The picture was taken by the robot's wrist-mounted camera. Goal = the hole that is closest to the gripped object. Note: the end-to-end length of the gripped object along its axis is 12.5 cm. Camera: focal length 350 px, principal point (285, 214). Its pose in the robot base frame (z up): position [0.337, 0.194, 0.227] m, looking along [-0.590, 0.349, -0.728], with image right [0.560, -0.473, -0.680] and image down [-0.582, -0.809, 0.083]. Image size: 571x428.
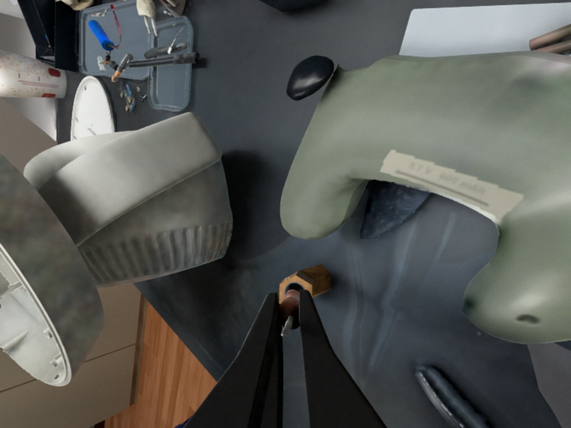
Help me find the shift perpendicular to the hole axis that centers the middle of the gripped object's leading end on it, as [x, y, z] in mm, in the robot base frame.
[0.1, 0.3, 0.0]
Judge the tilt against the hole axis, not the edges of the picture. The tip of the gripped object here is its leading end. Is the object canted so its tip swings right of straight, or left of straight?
Left
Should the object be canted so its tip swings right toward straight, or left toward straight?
Right
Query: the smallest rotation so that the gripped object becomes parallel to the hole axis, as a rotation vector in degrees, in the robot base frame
[1, -5, -3]
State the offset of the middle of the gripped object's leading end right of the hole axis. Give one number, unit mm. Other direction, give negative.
0
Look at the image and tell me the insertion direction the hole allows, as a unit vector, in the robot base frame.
[-0.59, 0.23, -0.77]
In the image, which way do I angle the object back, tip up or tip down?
Tip up
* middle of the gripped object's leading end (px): (293, 299)
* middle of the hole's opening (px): (295, 294)
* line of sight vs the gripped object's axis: 4 degrees
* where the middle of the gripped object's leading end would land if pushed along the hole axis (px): (295, 294)
